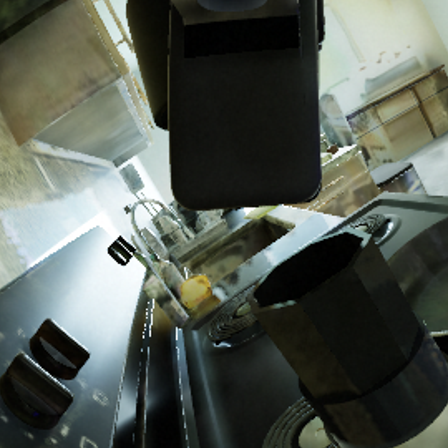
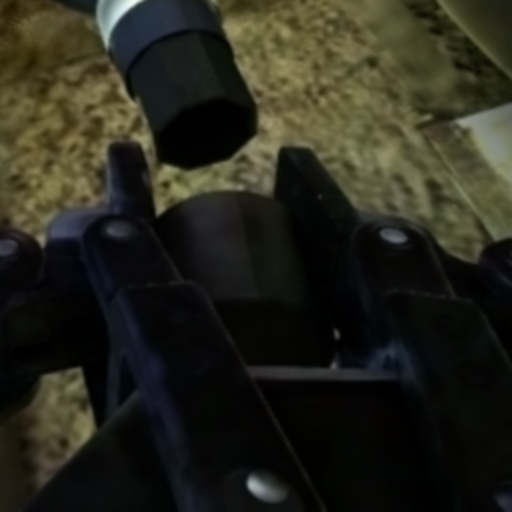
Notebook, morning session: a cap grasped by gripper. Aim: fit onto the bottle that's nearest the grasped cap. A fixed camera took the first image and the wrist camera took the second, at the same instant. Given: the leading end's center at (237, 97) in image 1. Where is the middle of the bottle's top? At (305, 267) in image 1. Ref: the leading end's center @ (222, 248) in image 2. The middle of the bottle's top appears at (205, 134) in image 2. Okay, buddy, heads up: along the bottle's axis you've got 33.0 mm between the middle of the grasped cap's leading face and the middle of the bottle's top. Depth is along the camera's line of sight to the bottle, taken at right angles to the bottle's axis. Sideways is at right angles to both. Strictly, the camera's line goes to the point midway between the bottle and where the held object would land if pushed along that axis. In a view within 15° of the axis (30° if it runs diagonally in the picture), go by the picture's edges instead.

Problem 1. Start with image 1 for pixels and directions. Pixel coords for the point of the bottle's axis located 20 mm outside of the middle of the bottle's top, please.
(248, 173)

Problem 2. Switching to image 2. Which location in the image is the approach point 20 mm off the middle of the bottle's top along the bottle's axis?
(234, 203)

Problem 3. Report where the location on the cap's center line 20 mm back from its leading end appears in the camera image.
(238, 333)

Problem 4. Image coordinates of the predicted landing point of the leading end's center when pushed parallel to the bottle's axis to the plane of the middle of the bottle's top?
(175, 126)

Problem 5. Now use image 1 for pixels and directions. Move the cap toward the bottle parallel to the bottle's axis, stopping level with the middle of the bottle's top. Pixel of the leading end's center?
(321, 243)

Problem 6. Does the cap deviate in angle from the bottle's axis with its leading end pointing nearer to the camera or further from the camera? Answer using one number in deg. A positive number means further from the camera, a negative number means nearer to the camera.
-12.0

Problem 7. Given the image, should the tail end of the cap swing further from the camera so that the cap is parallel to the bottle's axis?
no

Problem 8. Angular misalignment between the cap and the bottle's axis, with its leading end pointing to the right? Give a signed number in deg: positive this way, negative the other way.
-10.9

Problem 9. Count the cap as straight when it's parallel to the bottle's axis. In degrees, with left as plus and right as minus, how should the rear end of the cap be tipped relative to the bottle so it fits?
+10.9°

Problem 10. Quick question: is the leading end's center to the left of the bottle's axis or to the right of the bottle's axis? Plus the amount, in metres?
right, 0.0050 m

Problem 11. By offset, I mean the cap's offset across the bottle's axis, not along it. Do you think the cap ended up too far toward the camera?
No

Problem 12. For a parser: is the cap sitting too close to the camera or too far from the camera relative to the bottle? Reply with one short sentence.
It is too far from the camera.

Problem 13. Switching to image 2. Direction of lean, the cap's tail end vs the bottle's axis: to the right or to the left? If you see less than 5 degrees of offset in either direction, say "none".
left

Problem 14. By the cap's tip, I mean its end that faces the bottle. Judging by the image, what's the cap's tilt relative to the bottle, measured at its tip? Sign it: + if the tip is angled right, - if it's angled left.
8.0°
